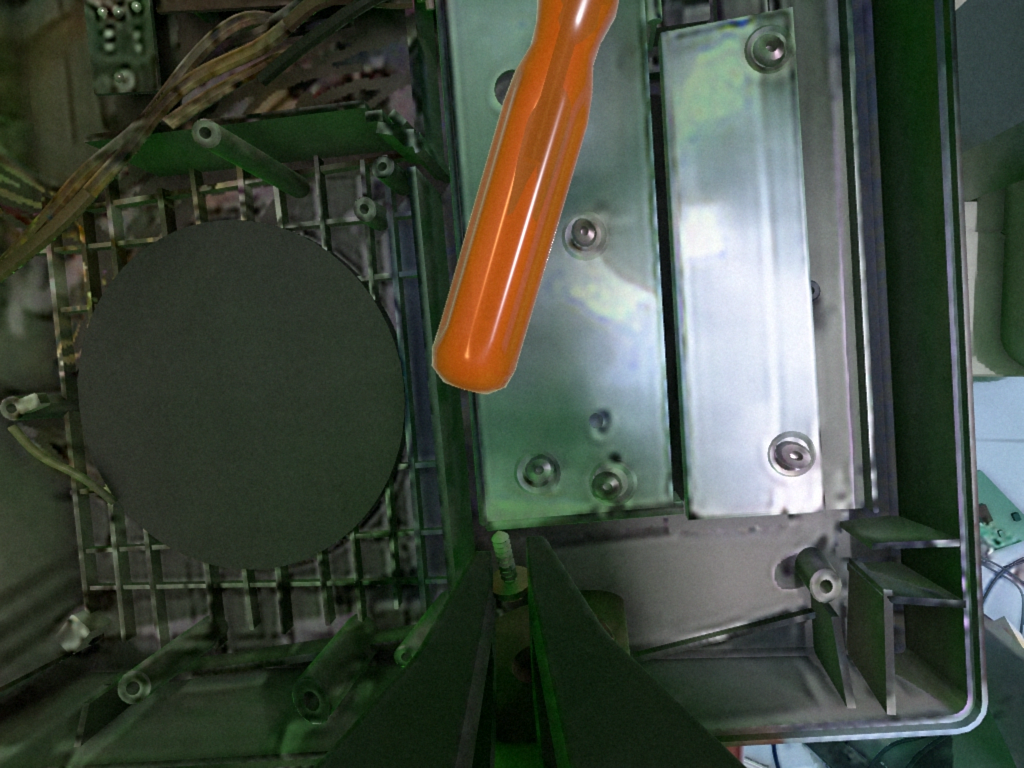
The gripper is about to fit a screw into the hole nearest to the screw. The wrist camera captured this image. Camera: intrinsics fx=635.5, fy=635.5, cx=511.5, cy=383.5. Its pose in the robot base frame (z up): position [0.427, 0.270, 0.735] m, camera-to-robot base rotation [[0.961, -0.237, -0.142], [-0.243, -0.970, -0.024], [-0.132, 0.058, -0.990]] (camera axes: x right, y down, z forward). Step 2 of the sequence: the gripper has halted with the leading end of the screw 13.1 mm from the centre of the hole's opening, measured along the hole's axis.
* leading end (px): [512, 591]
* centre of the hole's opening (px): [534, 662]
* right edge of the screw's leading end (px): [533, 585]
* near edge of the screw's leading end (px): [518, 605]
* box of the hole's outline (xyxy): [511, 643, 557, 682]
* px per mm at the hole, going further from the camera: 4.3
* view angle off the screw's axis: 51 degrees
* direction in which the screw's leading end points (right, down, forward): [0.19, 0.91, 0.36]
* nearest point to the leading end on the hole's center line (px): [514, 607]
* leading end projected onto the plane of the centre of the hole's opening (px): [532, 645]
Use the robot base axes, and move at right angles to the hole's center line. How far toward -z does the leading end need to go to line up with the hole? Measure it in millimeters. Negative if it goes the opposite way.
-3.7
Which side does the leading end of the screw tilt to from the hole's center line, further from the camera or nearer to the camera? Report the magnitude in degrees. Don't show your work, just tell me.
1 degree nearer
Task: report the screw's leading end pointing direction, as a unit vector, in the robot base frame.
[-0.09, -0.94, -0.33]
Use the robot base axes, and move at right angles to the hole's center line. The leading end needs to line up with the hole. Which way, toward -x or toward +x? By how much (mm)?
0.4 mm +x
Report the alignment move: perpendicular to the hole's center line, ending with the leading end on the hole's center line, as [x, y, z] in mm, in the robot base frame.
[0.4, -1.4, 3.7]
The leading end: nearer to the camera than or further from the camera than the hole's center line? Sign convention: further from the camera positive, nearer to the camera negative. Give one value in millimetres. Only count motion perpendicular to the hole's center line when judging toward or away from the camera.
4.0
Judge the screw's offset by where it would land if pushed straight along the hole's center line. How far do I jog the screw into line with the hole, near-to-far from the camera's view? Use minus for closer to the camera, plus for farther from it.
-4.0 mm
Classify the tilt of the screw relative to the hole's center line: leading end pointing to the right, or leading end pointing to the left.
left
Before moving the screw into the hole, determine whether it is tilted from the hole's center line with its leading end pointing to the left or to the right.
left
